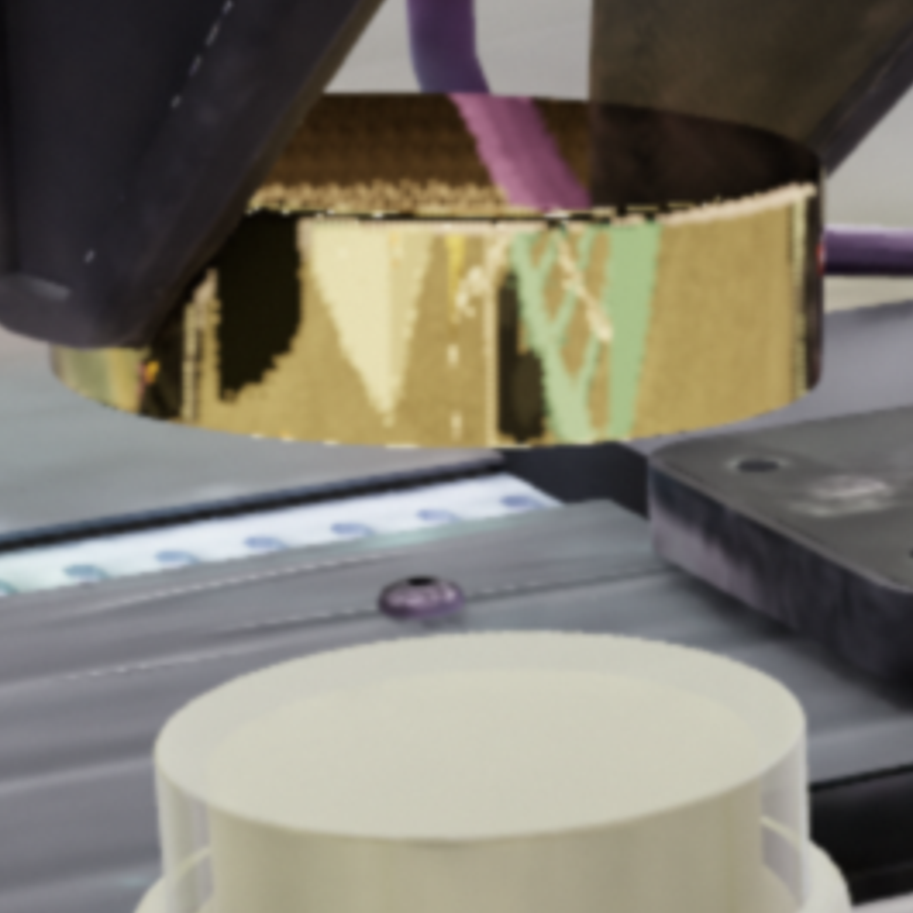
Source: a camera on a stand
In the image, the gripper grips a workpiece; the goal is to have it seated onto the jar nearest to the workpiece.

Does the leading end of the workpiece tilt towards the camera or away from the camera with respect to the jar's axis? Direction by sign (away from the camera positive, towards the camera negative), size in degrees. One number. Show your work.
Leading end at [439, 364]
10 mm back along its center line: [439, 226]
If it were straight, that would be at [432, 228]
The difference has a component of 1.2 px away from the camera
At about 3.02 px/mm, that's 1.2 / 3.02 = 0.4 mm
Its rear end leans asin(0.4 / 10) = 2° that way, so its leading end points towards the camera
Final answer: -2
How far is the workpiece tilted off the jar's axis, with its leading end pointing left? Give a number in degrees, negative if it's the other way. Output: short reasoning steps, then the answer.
Leading end at [439, 364]
10 mm back along its center line: [439, 226]
If it were straight, that would be at [432, 228]
The difference has a component of 7.3 px right
At about 14.08 px/mm, that's 7.3 / 14.08 = 0.5 mm
Its rear end leans asin(0.5 / 10) = 3° that way, so its leading end points left
Final answer: 3
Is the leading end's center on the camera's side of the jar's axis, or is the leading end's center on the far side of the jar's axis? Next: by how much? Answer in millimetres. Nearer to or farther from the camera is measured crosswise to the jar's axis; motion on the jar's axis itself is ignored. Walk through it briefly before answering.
Leading end at [439, 364], jar at [482, 726]
Gap along the axis ≈ 27.3 mm
Pushed straight on, it lands at [460, 722]
Its miss has a component of 5.6 px away from the camera
Scale that way ≈ 4.25 px/mm
Offset = 5.6 / 4.25 = 1.3 mm
Final answer: far side, 1.3 mm
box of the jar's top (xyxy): [152, 629, 806, 836]
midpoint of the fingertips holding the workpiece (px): [468, 305]
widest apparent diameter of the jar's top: 654 px
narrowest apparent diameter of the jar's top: 206 px
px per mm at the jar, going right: 13.6
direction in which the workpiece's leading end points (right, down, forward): [-0.04, 0.95, 0.31]
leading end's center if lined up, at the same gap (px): [462, 367]
